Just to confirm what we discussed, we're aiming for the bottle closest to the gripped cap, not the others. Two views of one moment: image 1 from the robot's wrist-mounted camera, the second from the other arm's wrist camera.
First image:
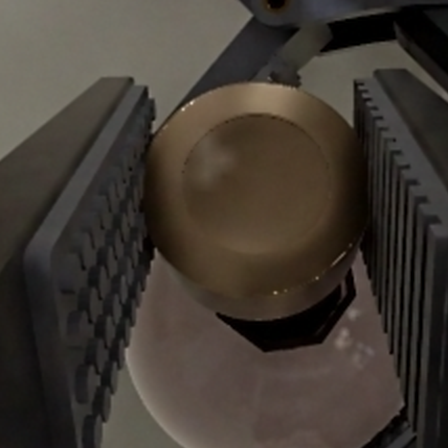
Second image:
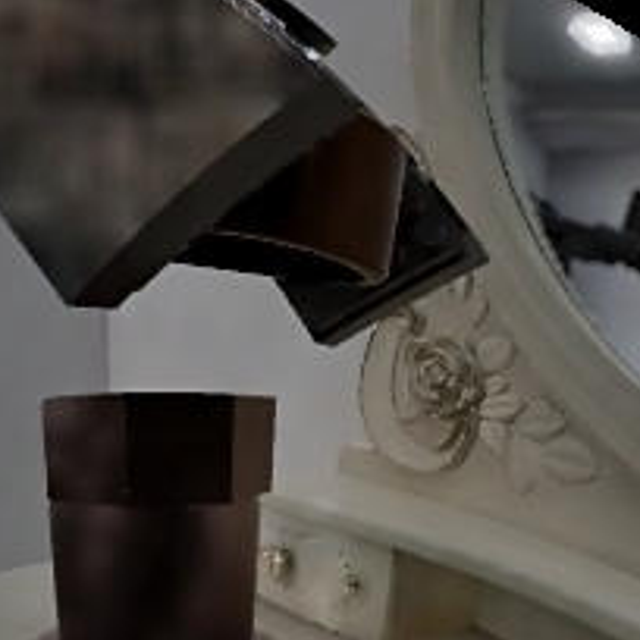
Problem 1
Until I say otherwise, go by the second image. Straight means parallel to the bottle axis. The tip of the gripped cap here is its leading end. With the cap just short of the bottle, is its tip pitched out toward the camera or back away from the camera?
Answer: Back away from the camera

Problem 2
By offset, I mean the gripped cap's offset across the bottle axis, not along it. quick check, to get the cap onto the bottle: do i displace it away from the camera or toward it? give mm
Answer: away from the camera, 1.3 mm

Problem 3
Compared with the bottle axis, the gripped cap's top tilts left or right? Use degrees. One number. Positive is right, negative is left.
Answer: 7

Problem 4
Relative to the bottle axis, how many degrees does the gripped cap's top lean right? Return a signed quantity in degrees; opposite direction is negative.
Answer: 7

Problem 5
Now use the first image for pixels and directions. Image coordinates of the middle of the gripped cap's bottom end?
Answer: (259, 219)

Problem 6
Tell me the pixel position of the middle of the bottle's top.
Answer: (283, 276)

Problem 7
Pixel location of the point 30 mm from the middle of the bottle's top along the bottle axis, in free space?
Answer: (285, 249)

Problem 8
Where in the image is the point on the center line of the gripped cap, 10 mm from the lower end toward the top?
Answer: (257, 194)

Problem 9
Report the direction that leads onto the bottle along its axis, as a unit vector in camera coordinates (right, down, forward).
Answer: [-0.01, 0.22, 0.98]

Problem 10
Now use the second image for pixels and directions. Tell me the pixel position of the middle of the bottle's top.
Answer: (153, 392)

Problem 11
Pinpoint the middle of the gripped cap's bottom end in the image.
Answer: (229, 256)

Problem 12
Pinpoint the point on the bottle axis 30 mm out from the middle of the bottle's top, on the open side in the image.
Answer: (151, 125)

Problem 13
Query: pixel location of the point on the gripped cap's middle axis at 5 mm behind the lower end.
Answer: (236, 210)

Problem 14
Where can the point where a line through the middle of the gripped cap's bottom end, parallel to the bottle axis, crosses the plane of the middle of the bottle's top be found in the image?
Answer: (228, 393)

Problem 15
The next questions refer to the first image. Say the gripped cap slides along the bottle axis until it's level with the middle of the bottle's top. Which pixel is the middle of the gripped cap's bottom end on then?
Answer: (261, 236)
